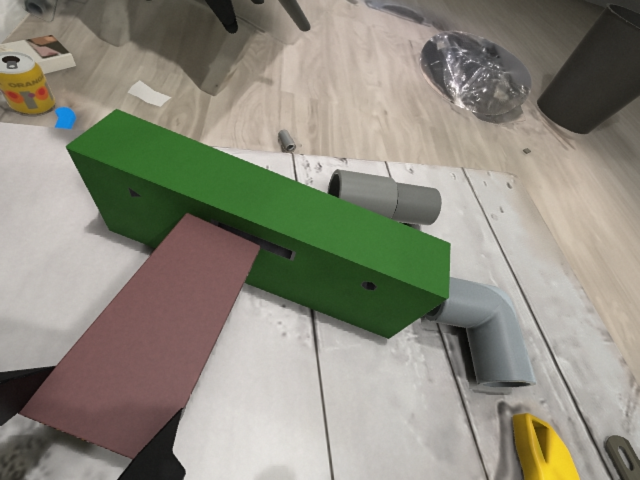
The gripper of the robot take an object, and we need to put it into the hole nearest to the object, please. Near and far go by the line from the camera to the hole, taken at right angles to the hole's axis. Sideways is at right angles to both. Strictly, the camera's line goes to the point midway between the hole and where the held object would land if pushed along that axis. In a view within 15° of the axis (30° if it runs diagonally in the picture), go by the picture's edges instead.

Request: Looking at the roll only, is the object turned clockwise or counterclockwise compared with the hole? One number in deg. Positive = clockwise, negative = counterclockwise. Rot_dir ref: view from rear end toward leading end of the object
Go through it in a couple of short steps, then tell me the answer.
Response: Across its leading end, its midline runs from (186, 216) to (259, 249)
Matched to the hole, that would run from (187, 218) to (260, 247)
So it's rolled about 6° clockwise
Answer: 6
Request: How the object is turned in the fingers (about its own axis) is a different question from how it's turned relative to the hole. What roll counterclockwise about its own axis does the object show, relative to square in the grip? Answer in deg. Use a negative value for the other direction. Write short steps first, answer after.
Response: Across its leading end, its midline runs from (186, 216) to (259, 249)
Square in the fingers, that would run from (187, 218) to (260, 247)
So it's rolled about 6° clockwise
Answer: -6
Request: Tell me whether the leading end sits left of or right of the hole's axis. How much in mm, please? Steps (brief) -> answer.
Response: Leading end at (223, 233), hole at (252, 240)
Gap along the axis ≈ 1.8 mm
Pushed straight in, it lands at (225, 230)
Its miss has a component of 28.6 px left
Scale that way ≈ 2.21 px/mm
Offset = 28.6 / 2.21 = 12.9 mm
Answer: Left, 12.9 mm
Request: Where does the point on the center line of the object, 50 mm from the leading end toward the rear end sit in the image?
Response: (159, 333)
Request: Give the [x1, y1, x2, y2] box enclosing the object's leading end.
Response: [186, 211, 261, 253]
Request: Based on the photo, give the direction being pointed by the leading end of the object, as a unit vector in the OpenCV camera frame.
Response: [0.27, -0.74, 0.62]
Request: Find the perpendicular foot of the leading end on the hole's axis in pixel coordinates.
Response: (251, 243)
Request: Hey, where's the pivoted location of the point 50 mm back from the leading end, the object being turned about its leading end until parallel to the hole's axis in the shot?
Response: (160, 334)
